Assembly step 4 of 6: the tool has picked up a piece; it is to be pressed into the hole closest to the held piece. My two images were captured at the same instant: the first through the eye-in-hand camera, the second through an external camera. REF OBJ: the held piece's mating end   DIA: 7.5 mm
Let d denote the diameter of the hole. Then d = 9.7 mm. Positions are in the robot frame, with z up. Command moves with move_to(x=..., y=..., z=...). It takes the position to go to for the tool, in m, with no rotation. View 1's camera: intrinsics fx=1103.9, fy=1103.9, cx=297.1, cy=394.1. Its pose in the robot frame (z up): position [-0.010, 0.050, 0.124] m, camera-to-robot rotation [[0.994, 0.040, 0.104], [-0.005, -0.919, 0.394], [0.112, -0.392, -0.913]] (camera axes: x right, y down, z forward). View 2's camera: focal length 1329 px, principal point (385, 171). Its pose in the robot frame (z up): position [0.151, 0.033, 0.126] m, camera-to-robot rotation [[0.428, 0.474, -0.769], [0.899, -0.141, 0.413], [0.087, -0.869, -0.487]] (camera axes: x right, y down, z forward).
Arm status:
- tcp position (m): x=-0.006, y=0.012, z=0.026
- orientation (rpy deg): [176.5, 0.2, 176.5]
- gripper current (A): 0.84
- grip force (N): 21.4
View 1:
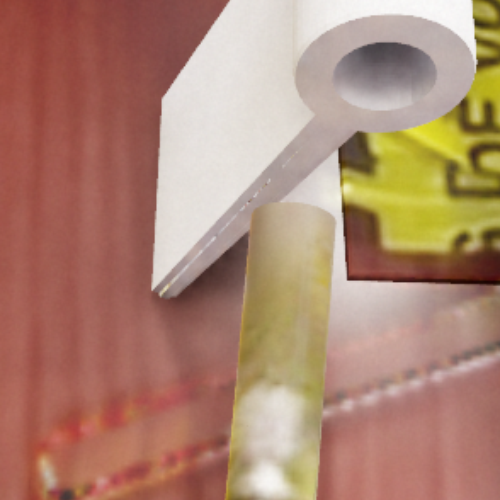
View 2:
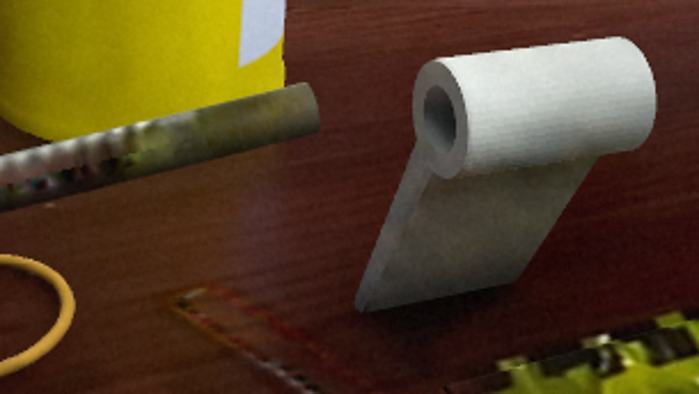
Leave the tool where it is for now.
move_to(x=-0.006, y=0.012, z=0.026)
